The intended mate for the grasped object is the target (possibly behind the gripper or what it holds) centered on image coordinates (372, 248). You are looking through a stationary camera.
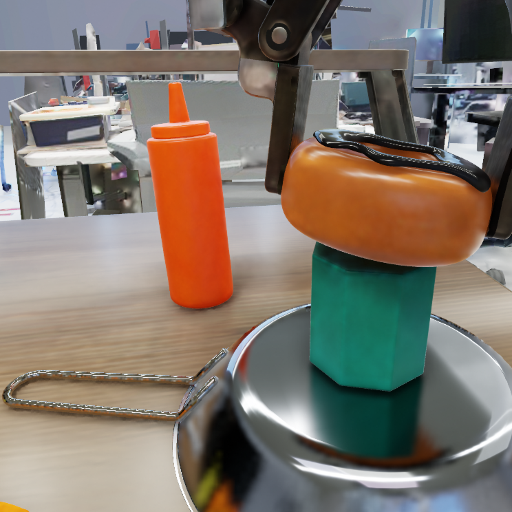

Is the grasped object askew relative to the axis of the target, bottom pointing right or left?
Left
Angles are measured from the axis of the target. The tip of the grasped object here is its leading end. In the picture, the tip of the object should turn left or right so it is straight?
right
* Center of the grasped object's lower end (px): [374, 232]
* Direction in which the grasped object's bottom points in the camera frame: [-0.13, 0.92, 0.36]
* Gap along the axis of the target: 5 mm
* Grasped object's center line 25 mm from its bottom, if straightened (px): [380, 153]
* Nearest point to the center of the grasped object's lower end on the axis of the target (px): [373, 233]
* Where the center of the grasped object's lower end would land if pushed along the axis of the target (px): [373, 248]
